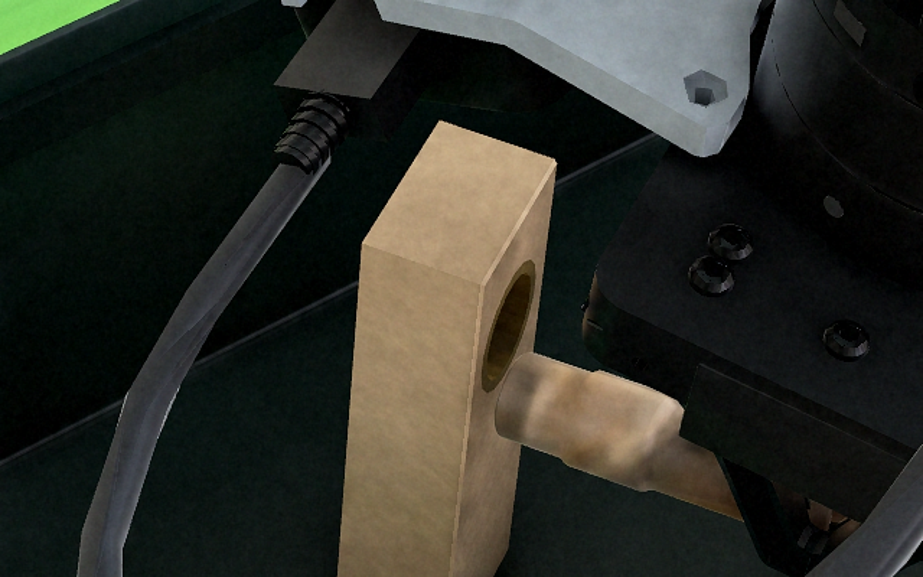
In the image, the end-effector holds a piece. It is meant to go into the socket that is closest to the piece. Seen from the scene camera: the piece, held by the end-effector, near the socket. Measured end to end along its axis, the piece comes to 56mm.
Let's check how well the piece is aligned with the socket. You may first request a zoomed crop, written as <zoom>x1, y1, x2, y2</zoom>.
<zoom>240, 50, 750, 560</zoom>
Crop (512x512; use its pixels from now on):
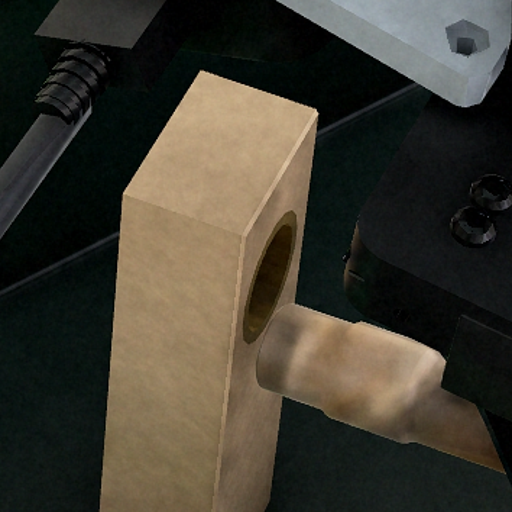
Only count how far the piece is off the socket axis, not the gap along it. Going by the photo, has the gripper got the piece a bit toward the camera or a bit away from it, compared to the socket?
A bit toward the camera, 8.6 mm.
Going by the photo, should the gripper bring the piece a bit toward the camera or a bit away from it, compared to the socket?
A bit away from the camera, 8.6 mm.
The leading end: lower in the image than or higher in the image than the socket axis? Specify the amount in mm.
9.8 mm lower
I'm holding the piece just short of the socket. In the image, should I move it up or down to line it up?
up
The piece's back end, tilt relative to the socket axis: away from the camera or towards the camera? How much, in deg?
1° towards
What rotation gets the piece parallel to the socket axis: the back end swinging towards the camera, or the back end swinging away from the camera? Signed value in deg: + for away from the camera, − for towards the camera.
1
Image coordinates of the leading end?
[271, 343]
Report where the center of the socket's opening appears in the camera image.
[270, 277]
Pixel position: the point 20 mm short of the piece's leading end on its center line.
[389, 385]
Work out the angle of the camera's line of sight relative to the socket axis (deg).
78
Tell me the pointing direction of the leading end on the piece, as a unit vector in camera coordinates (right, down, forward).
[-0.92, -0.32, 0.24]
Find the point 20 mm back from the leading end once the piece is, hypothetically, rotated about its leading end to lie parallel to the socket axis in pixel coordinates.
[389, 386]
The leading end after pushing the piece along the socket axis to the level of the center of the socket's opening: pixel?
[239, 332]
